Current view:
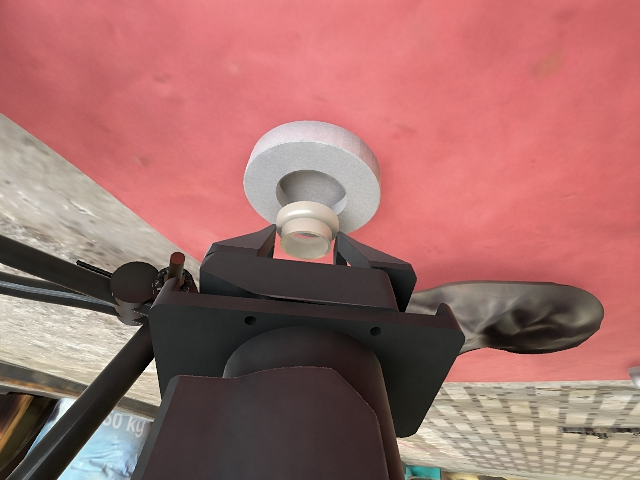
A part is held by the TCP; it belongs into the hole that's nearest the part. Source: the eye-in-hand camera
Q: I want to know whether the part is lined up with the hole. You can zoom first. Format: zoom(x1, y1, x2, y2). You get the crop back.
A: zoom(250, 170, 380, 300)
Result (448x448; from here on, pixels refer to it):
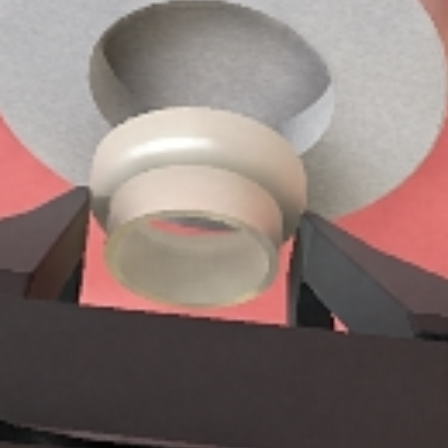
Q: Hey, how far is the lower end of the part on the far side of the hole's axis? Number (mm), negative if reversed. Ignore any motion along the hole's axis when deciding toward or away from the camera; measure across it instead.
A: 13.1
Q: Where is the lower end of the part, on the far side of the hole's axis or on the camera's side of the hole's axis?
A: Far side
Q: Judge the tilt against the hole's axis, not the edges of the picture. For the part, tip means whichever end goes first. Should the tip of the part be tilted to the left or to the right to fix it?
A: The tip should be tilted to the right.
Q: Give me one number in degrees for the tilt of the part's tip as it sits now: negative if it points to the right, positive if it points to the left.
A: +4°
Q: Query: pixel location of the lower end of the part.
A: (198, 178)
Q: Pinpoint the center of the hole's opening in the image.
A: (210, 93)
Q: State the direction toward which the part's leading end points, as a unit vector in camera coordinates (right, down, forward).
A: [0.04, -0.82, 0.58]
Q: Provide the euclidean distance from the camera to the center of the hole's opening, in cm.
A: 20.4 cm
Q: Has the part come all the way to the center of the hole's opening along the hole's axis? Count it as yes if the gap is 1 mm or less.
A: No
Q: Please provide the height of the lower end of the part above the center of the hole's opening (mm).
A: 8.7 mm
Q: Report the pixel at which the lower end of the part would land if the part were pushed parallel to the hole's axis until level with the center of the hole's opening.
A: (205, 142)
